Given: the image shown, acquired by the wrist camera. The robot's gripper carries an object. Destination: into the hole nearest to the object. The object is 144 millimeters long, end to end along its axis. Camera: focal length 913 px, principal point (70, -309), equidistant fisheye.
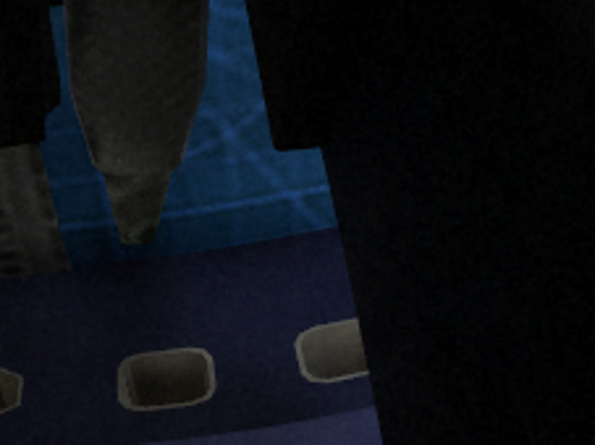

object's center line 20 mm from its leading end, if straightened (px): (113, 118)
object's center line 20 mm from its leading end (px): (136, 131)

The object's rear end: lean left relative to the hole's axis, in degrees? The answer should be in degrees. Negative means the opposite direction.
-6
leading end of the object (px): (137, 242)

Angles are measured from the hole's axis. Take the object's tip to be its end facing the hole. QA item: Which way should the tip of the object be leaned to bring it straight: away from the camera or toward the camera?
The tip should be leaned 9° toward the camera.

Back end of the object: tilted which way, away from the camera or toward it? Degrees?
Toward the camera, 9°

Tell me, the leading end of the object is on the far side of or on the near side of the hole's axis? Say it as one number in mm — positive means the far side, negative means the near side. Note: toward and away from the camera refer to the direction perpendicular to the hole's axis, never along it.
-1.9

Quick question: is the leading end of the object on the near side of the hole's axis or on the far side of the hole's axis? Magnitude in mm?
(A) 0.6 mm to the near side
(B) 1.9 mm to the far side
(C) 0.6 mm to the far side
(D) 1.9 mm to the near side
D
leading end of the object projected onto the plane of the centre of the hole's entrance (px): (166, 388)
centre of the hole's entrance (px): (165, 378)
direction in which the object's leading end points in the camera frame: [0.05, 0.96, 0.29]
